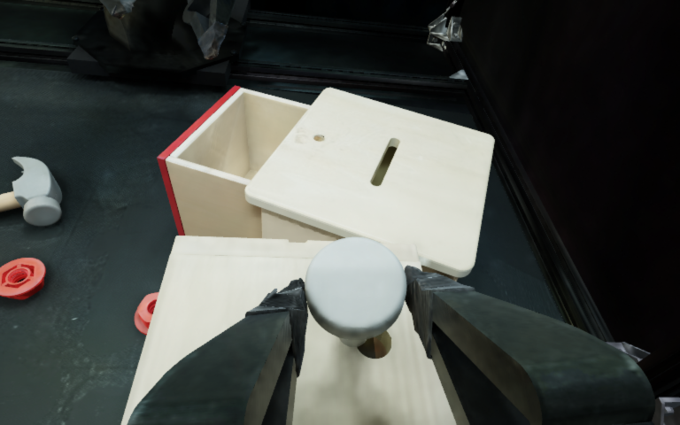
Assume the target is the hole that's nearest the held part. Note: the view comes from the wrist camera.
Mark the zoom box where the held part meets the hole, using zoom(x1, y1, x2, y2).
zoom(270, 230, 430, 390)
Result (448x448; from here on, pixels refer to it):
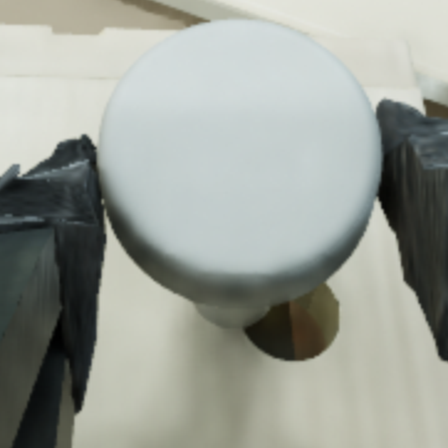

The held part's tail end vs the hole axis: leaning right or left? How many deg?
left, 3 degrees

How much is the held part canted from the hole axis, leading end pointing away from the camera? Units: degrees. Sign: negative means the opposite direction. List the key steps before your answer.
If it were straight, the held part would be seen about 29° from end-on
It's seen about 17° from end-on
Its tail end leans 29 - 17 = 12° toward the camera, so its leading end points away from the camera
So: 12
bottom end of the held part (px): [232, 285]
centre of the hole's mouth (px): [289, 310]
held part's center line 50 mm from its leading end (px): [238, 158]
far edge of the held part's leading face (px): [245, 244]
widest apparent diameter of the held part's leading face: 89 px
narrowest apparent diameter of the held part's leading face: 87 px
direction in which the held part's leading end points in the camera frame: [0.01, 0.54, 0.84]
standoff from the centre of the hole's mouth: 3.3 mm
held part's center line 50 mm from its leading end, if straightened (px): [286, 92]
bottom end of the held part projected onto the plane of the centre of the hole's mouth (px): [229, 295]
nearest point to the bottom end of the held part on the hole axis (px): [292, 301]
